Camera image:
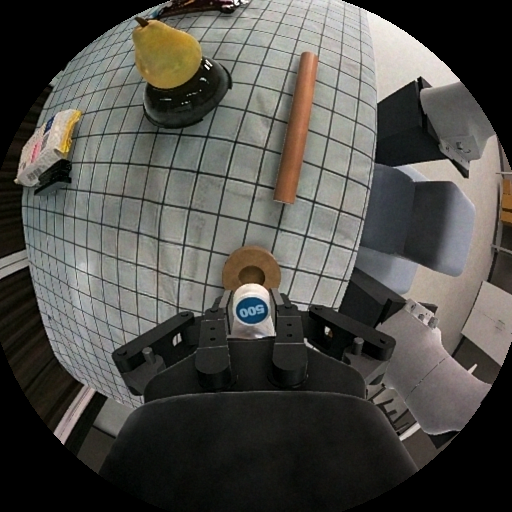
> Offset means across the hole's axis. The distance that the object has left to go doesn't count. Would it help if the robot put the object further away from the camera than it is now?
Yes
